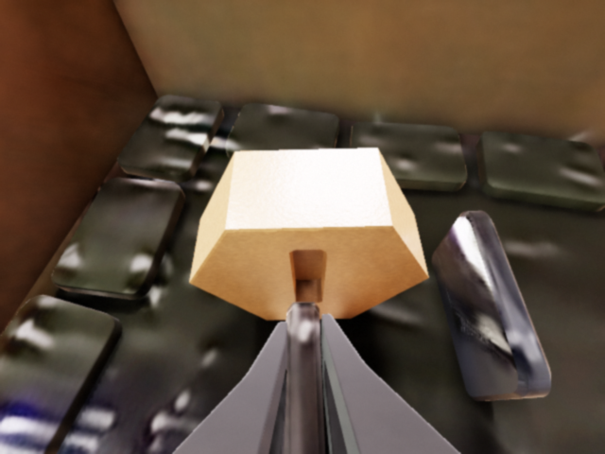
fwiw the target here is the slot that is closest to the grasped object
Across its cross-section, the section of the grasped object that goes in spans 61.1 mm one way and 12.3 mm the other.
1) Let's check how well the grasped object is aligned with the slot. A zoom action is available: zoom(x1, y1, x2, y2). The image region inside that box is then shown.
zoom(110, 94, 470, 454)
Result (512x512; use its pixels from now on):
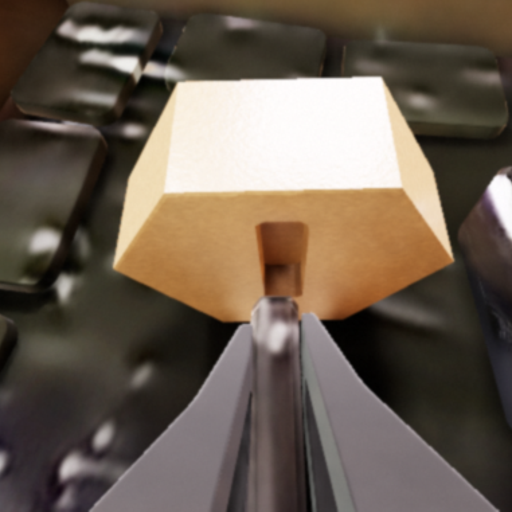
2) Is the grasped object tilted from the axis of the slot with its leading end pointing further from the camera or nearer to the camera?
nearer
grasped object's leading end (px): [277, 309]
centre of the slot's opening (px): [283, 267]
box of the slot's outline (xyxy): [254, 221, 311, 298]
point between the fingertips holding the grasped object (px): [277, 337]
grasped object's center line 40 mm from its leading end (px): [280, 463]
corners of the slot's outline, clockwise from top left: [254, 222], [311, 221], [302, 297], [263, 298]
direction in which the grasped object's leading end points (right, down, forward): [-0.02, -0.91, 0.41]
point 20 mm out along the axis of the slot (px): [284, 332]
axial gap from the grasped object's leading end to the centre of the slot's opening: 12.4 mm
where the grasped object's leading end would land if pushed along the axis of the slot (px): [276, 270]
